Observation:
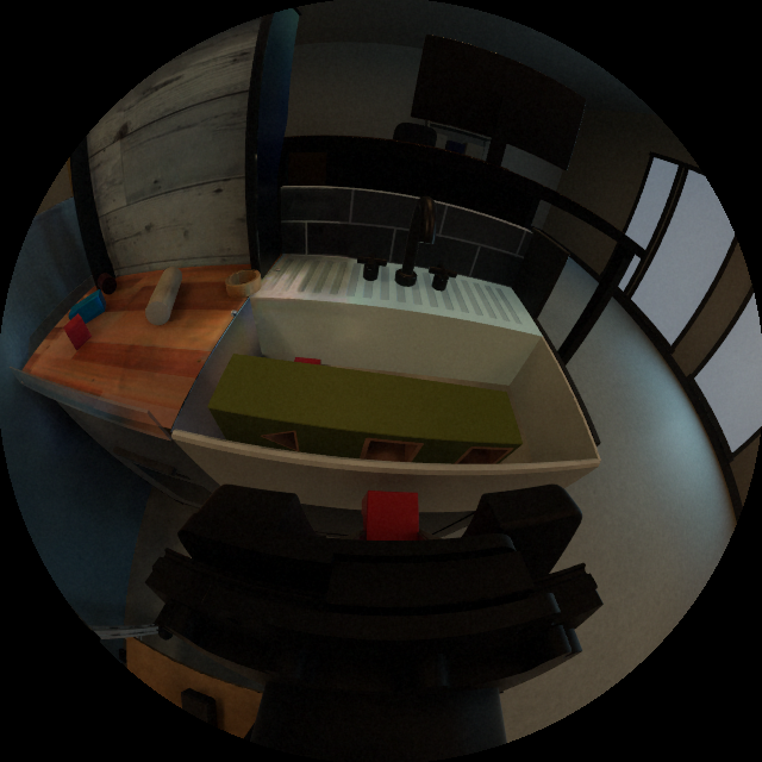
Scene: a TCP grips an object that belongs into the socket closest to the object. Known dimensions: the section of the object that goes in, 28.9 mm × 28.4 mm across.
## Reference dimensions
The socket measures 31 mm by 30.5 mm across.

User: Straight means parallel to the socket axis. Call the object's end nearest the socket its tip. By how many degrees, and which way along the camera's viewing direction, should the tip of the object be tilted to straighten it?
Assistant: 4.5° away from the camera

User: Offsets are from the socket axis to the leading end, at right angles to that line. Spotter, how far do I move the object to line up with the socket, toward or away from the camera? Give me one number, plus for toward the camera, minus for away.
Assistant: -6.8 mm

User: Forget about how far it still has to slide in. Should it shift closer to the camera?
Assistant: No
